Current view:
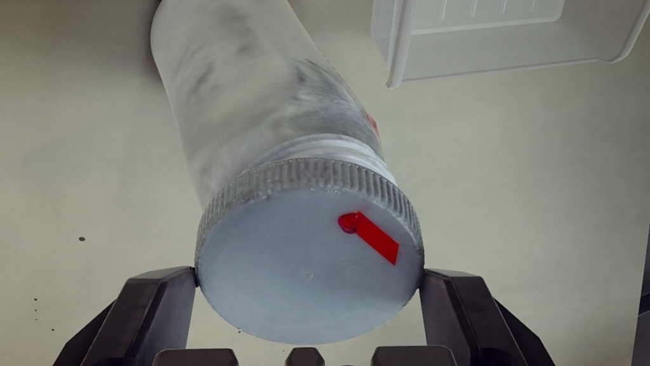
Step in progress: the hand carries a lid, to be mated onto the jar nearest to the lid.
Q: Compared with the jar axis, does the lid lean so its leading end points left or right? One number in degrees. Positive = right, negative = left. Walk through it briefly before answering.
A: Leading end at [309, 245]
10 mm back along its center line: [310, 277]
If it were straight, that would be at [323, 275]
The difference has a component of 12.5 px left
At about 4.63 px/mm, that's 12.5 / 4.63 = 2.7 mm
Its rear end leans asin(2.7 / 10) = 16° that way, so its leading end points right
Answer: 16
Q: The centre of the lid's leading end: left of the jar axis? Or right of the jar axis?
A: Left
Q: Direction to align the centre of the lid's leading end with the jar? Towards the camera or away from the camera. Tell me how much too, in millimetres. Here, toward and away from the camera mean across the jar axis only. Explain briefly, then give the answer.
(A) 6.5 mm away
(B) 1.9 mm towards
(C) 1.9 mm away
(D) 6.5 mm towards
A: Leading end at [309, 245], jar at [315, 227]
Gap along the axis ≈ 10.8 mm
Pushed straight on, it lands at [295, 215]
Its miss has a component of 19.4 px towards the camera
Scale that way ≈ 2.98 px/mm
Offset = 19.4 / 2.98 = 6.5 mm
Answer: A
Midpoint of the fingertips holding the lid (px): [310, 268]
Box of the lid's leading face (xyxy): [196, 155, 421, 318]
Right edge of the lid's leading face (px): [417, 216]
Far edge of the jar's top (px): [340, 281]
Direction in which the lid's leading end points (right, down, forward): [-0.03, -0.62, 0.78]
